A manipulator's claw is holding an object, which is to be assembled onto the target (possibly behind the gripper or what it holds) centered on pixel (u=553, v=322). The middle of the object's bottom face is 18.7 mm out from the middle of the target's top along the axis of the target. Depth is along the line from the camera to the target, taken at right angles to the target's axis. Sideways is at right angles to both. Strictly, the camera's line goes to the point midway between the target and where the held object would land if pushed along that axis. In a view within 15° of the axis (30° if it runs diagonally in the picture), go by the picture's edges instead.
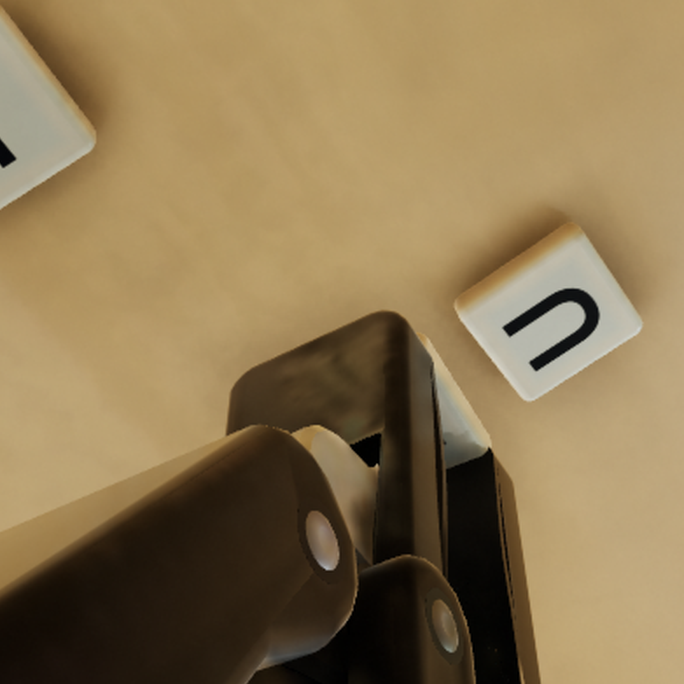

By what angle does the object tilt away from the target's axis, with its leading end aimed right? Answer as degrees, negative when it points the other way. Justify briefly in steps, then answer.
Leading end at [384, 411]
10 mm back along its center line: [381, 473]
If it were straight, that would be at [401, 463]
The difference has a component of 22.7 px left
At about 9.27 px/mm, that's 22.7 / 9.27 = 2.4 mm
Its tail end leans asin(2.4 / 10) = 14° that way, so its leading end points right
Answer: 14

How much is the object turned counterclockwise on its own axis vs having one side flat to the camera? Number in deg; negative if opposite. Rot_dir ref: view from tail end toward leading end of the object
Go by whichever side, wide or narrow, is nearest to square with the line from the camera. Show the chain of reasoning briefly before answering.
Across its leading end, its midline runs from [313, 437] to [460, 384]
Square to the camera, that would run from [302, 407] to [467, 415]
So it's rolled about 30° counterclockwise
Answer: 30

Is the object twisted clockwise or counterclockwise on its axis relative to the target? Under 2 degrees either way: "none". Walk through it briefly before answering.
Across its leading end, its midline runs from [313, 437] to [460, 384]
Matched to the target, that would run from [317, 442] to [456, 378]
So it's rolled about 6° clockwise
Answer: clockwise

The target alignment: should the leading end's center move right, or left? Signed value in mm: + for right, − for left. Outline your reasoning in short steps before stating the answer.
Leading end at [384, 411], target at [553, 322]
Gap along the axis ≈ 18.7 mm
Pushed straight on, it lands at [357, 327]
Its miss has a component of 180.8 px left
Scale that way ≈ 7.92 px/mm
Offset = 180.8 / 7.92 = 22.8 mm
Answer: 22.8

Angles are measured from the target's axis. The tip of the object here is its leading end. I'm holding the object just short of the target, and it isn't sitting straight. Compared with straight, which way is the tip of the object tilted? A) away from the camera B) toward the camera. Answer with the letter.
B

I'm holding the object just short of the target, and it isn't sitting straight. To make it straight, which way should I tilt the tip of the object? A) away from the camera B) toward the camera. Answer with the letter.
A

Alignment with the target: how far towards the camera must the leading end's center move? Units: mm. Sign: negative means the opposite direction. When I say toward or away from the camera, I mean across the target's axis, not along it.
-11.7
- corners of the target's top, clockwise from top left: [454, 314], [582, 229], [649, 330], [527, 408]
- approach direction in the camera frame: [-0.15, -0.56, 0.82]
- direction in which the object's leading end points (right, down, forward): [0.06, -0.67, 0.74]
